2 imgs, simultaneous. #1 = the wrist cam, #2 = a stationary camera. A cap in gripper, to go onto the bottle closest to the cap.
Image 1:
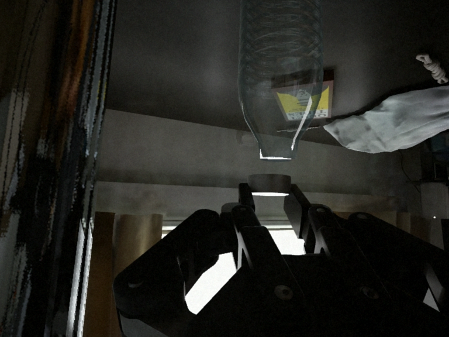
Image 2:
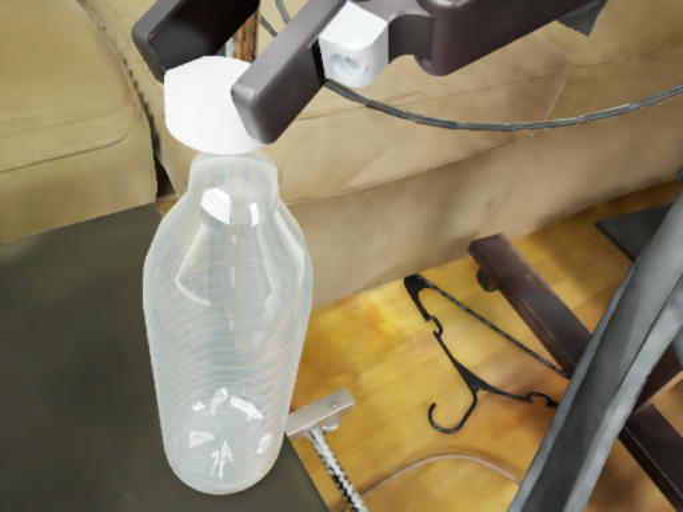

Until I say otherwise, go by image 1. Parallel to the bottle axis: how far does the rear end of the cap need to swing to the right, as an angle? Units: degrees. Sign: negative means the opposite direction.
0

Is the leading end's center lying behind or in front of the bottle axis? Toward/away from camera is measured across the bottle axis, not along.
in front

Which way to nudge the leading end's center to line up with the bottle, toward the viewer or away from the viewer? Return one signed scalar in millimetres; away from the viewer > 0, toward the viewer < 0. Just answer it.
2

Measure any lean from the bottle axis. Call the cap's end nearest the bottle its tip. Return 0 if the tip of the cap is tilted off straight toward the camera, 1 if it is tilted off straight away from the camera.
1

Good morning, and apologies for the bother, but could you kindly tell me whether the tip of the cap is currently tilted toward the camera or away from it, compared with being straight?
Away

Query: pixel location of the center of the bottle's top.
[277, 159]

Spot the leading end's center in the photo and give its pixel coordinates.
[268, 177]

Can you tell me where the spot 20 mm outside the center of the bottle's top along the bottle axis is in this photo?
[277, 187]

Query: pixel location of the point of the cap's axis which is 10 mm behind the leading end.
[268, 191]

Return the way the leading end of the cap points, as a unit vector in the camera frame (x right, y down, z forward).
[0.04, -0.98, 0.18]

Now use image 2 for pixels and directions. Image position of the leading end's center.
[220, 122]

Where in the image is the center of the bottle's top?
[234, 170]

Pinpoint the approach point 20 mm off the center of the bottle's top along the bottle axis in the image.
[237, 111]

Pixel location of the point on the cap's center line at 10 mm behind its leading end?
[222, 90]

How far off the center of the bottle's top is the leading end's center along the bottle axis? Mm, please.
13 mm

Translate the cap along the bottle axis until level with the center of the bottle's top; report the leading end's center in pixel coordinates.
[220, 159]

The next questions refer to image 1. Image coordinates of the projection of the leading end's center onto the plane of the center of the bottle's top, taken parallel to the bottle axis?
[269, 158]

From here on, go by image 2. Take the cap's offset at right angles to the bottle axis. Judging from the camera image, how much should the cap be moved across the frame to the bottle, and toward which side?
4 mm toward the right

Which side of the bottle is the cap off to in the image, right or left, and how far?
Left, 4 mm

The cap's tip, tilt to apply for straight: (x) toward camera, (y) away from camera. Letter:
y

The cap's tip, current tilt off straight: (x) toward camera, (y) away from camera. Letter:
x
